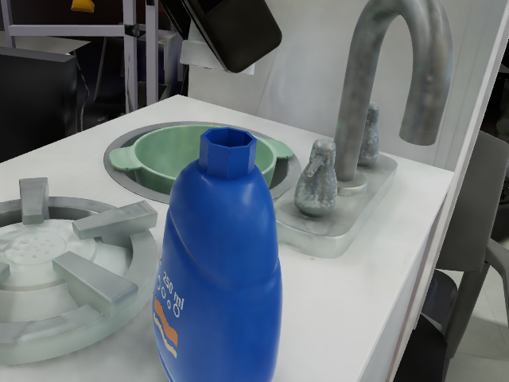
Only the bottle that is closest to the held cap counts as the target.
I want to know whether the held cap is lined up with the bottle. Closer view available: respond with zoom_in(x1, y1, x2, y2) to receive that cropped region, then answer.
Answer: zoom_in(140, 30, 320, 210)
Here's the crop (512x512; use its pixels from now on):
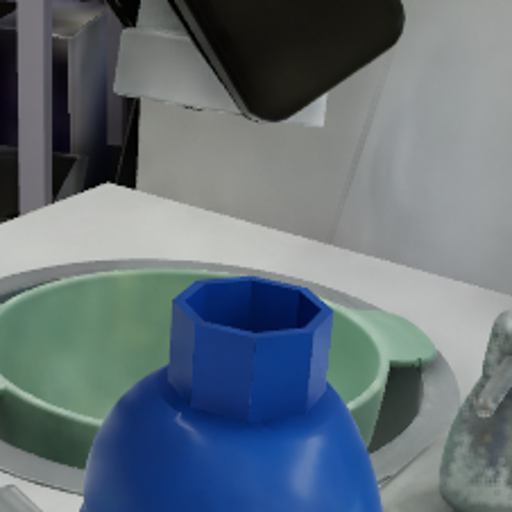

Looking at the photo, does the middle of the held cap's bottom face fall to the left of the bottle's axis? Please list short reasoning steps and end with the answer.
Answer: Lower end at [218, 112], bottle at [253, 305]
Gap along the axis ≈ 22.9 mm
Pushed straight on, it lands at [207, 291]
Its miss has a component of 47.0 px to the left
Scale that way ≈ 7.99 px/mm
Offset = 47.0 / 7.99 = 5.9 mm
=> Yes

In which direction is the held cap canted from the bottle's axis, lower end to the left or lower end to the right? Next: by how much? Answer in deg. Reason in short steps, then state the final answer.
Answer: Lower end at [218, 112]
10 mm back along its center line: [229, 26]
If it were straight, that would be at [223, 27]
The difference has a component of 5.7 px to the right
At about 8.58 px/mm, that's 5.7 / 8.58 = 0.7 mm
Its top leans asin(0.7 / 10) = 4° that way, so its lower end points to the left
=> Left, 4°

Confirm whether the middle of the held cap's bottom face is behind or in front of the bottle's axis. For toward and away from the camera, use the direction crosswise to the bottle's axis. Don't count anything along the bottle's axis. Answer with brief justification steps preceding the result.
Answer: Lower end at [218, 112], bottle at [253, 305]
Gap along the axis ≈ 22.9 mm
Pushed straight on, it lands at [207, 291]
Its miss has a component of 10.2 px away from the viewer
Scale that way ≈ 3.01 px/mm
Offset = 10.2 / 3.01 = 3.4 mm
=> Behind

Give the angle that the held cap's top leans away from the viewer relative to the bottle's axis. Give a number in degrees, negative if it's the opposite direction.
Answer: 16

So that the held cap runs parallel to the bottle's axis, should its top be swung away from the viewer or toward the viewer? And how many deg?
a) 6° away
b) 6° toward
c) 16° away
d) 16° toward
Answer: d
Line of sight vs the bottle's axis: 68°
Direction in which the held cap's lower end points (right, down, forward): [-0.15, 0.97, 0.21]
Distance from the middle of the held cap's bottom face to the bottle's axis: 6.8 mm
